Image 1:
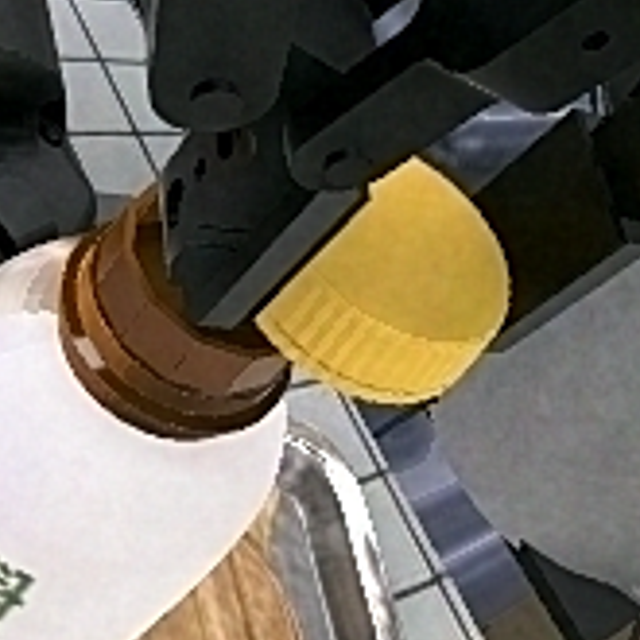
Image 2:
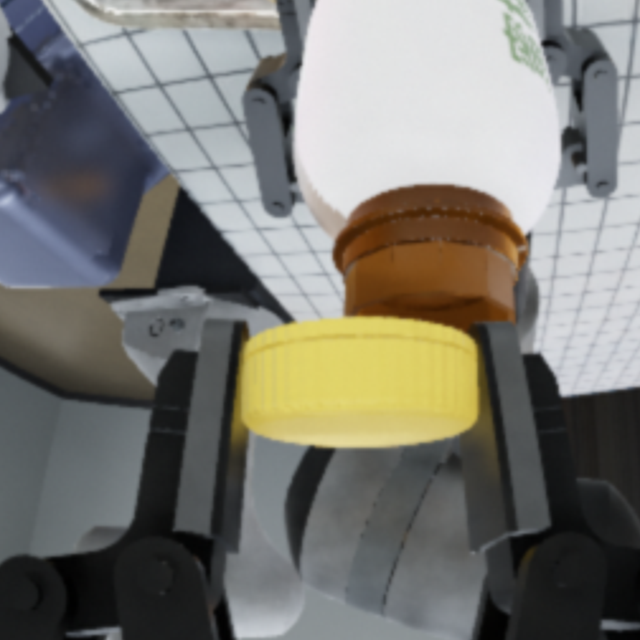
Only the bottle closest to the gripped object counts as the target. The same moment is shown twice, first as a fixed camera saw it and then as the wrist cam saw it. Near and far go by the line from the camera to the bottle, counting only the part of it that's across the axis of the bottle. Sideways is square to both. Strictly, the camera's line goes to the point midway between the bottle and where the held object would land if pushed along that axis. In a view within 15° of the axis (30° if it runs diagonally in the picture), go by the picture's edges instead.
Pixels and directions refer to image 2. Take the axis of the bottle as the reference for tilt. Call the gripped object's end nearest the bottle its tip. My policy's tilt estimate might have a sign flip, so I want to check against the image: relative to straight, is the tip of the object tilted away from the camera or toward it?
The tip is tilted toward the camera.
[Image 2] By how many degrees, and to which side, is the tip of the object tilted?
3° to the left
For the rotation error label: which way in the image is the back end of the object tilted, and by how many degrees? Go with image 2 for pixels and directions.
Right, 3°
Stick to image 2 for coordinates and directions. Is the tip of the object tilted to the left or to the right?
The tip is tilted to the left.
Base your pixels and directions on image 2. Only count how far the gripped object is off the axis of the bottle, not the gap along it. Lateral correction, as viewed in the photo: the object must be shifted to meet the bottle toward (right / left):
Right
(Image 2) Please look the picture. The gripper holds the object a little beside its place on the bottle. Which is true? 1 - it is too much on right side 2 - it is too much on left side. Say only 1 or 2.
2
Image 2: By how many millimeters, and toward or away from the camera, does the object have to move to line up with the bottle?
11.1 mm away from the camera.
